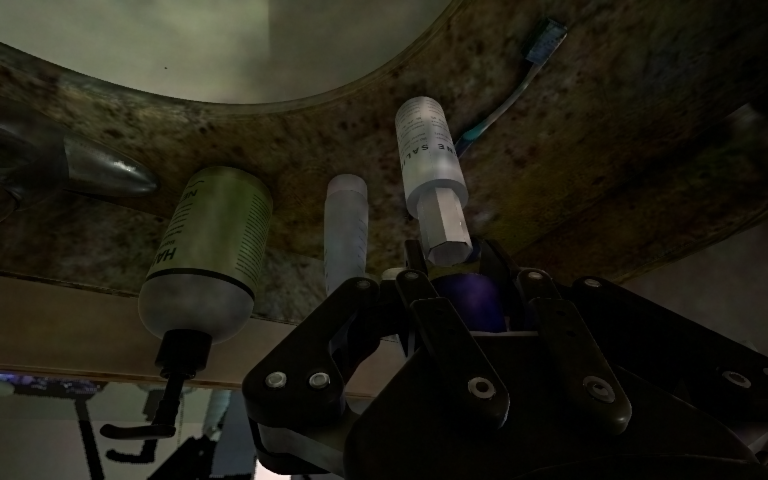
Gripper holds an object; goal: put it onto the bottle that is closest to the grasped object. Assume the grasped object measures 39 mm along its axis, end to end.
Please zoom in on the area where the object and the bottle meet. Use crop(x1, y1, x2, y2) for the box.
crop(370, 180, 510, 320)
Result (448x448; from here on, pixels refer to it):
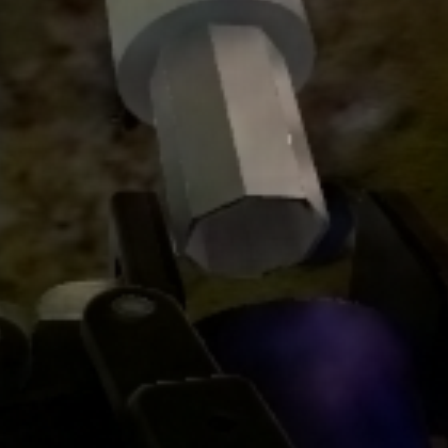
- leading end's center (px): (282, 357)
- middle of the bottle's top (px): (253, 239)
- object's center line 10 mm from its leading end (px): (291, 423)
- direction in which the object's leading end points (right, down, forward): [0.01, -0.81, 0.59]
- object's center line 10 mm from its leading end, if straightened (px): (296, 422)
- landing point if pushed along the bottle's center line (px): (255, 239)
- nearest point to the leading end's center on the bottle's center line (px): (279, 357)
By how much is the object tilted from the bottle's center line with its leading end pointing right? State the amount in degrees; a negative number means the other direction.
4
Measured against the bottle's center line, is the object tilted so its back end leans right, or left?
left
